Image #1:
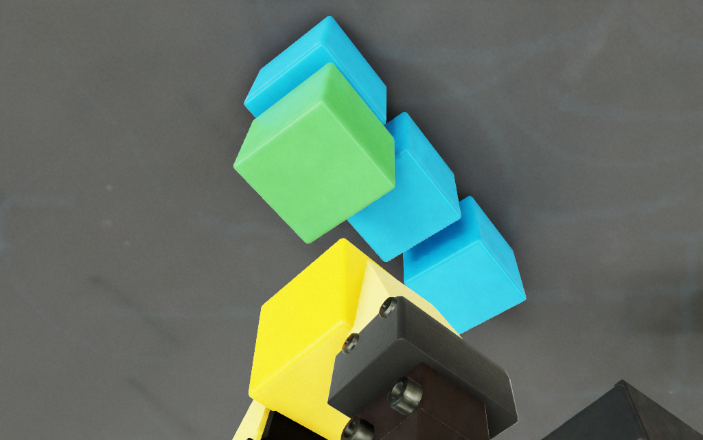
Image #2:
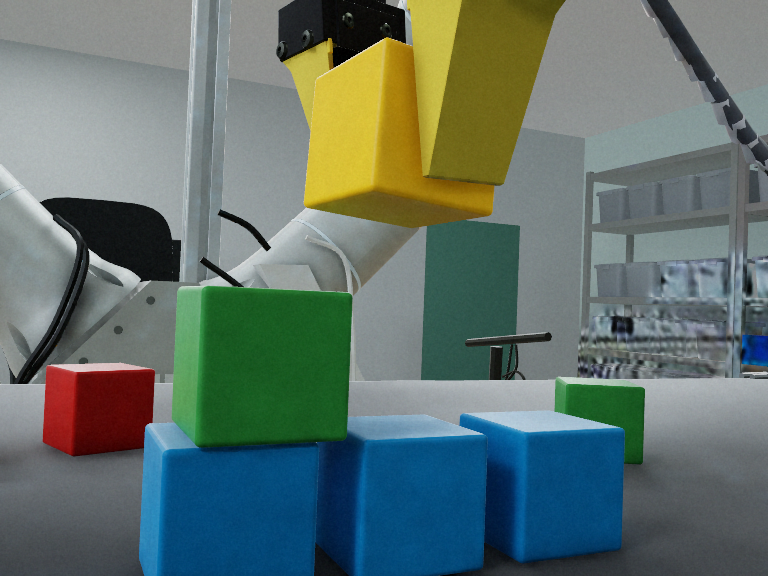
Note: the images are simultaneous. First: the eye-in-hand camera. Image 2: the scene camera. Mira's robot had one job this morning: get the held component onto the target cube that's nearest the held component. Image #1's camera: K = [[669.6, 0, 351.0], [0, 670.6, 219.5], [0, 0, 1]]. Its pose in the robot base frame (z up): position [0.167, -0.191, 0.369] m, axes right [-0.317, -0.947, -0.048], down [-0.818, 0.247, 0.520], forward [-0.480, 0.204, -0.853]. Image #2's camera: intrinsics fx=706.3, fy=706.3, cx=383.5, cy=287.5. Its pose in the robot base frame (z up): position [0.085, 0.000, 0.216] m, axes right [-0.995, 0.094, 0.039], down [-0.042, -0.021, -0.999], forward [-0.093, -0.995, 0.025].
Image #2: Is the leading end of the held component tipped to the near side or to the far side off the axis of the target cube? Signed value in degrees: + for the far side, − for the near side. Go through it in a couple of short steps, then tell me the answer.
If it were straight, the held component would be seen about 98° from end-on
It's seen about 101° from end-on
Its rear end leans 101 - 98 = 3° to the far side, so its leading end points to the near side
Final answer: -3
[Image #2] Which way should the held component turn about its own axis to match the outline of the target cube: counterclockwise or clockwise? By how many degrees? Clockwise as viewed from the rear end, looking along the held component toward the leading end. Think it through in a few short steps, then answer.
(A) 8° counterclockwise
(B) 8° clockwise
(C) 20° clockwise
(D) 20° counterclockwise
Across its leading end, its midline runs from (333, 199) to (450, 223)
Matched to the target cube, that would run from (329, 200) to (455, 222)
So it's rolled about 8° counterclockwise
Final answer: B
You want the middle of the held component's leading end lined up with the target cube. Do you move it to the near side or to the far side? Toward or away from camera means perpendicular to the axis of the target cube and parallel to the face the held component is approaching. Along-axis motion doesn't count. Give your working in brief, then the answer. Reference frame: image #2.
Image #2: leading end at (395, 212), target cube at (399, 425)
Image #1: leading end at (344, 304), target cube at (395, 209)
Let g be the gap along the axis, d the offset away from image #2's camera, and s the offset to the right in image #2
s ≈ -2.8 mm
In image #2 it looks 44.9 mm out along the axis: 0.99 g + 0.17 d = 44.9
In image #1 it looks -13.2 mm across the axis (right is positive): 0.99 d + 0.16 s = -13.2
Solving: g = 47.6 mm, d = -12.9 mm
Final answer: far side
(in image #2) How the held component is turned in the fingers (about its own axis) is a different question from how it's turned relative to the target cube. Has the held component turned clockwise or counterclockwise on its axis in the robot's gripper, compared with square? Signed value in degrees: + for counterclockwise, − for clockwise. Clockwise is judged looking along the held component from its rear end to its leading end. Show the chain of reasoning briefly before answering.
Across its leading end, its midline runs from (333, 199) to (450, 223)
Square in the fingers, that would run from (338, 198) to (445, 224)
So it's rolled about 7° clockwise
Final answer: -7
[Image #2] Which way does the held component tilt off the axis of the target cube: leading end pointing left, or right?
left
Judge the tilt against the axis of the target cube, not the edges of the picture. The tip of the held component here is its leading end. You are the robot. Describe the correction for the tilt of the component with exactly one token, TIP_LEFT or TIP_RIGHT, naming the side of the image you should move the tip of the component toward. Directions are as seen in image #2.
TIP_RIGHT
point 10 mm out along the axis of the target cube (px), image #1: (395, 226)
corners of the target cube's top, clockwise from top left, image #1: (327, 200), (407, 147), (463, 218), (384, 265)
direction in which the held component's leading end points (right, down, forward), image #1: [-0.01, -0.55, 0.84]
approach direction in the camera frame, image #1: [0.05, -0.52, 0.85]
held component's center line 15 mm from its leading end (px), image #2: (400, 143)
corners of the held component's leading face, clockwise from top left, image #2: (301, 207), (372, 189), (494, 216), (412, 229)
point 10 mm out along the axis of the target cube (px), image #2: (400, 382)
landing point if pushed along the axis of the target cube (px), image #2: (386, 435)
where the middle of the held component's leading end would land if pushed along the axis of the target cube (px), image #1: (353, 208)
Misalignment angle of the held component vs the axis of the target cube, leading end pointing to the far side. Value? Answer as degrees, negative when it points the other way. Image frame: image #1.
-2
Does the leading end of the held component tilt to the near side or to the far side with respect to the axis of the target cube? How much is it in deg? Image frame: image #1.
2° to the near side
